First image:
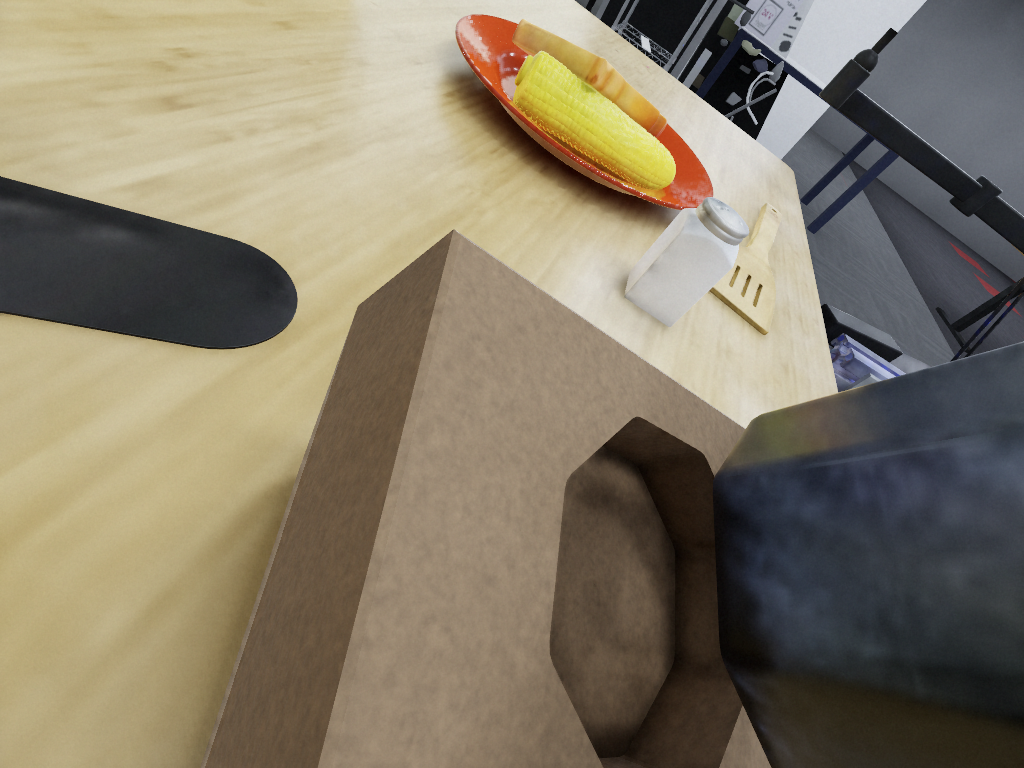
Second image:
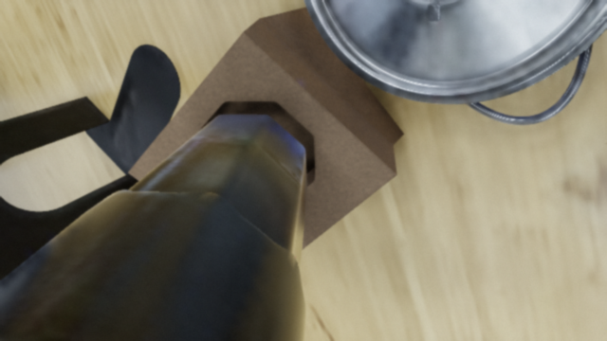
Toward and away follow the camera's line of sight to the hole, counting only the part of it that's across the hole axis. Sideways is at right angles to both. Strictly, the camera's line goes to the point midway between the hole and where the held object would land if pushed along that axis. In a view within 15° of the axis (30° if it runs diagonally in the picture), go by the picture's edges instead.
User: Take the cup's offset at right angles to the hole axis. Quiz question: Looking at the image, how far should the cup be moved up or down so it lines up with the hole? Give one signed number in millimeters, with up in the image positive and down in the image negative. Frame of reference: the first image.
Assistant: -1 mm

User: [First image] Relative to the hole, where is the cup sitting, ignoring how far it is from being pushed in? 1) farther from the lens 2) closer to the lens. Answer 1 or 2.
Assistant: 1
